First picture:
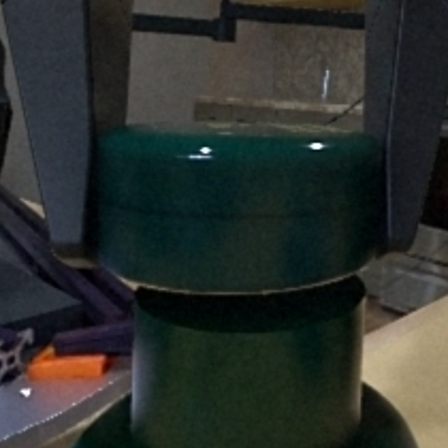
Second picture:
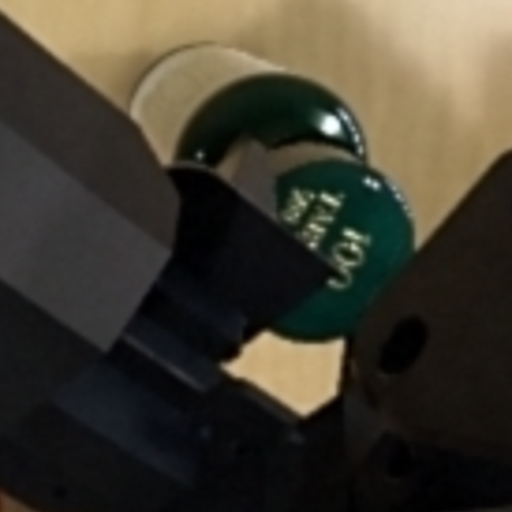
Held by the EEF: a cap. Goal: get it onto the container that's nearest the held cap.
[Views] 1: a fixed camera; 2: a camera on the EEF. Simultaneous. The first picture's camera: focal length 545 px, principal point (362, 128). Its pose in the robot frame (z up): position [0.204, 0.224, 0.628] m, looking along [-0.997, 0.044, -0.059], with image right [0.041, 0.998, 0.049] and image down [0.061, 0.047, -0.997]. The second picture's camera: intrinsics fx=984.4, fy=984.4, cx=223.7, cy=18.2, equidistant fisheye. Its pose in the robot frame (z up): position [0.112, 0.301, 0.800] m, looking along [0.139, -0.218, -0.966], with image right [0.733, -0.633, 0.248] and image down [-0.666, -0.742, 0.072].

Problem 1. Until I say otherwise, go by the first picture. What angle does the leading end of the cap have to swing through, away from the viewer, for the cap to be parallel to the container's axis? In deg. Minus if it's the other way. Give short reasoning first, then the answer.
Leading end at (244, 249)
10 mm back along its center line: (246, 182)
If it were straight, that would be at (247, 182)
The difference has a component of 0.1 px away from the viewer
At about 1.12 px/mm, that's 0.1 / 1.12 = 0.1 mm
Its rear end leans asin(0.1 / 10) = 1° that way, so its leading end points toward the viewer
Final answer: 1
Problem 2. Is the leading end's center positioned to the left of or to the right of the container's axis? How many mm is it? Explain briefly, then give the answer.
Leading end at (244, 249), container at (255, 284)
Gap along the axis ≈ 3.3 mm
Pushed straight on, it lands at (244, 270)
Its miss has a component of 11.7 px to the left
Scale that way ≈ 7.06 px/mm
Offset = 11.7 / 7.06 = 1.7 mm
Final answer: 1.7 mm left
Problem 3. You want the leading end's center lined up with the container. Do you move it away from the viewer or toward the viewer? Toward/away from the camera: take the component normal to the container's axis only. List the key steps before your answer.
The first picture: leading end at (244, 249), container at (255, 284)
The second picture: leading end at (300, 231), container at (308, 201)
Let g be the gap along the axis, d the offset away from the first picture's camera, and s the offset to the right in the first picture
s ≈ -1.7 mm
In the first picture it looks 5.1 mm out along the axis: 0.94 g + 0.34 d = 5.1
In the second picture it looks 6.3 mm across the axis (down is positive): 1.0 d - 0.03 s = 6.3
Solving: g = 3.2 mm, d = 6.2 mm
Final answer: toward
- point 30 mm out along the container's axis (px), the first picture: (263, 68)
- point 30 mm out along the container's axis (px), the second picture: (359, 239)
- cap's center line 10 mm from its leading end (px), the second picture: (315, 245)
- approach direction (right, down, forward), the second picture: [-0.25, -0.07, 0.97]
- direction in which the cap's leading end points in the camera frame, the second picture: [-0.25, -0.09, 0.97]
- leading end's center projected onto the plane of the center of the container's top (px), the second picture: (295, 227)
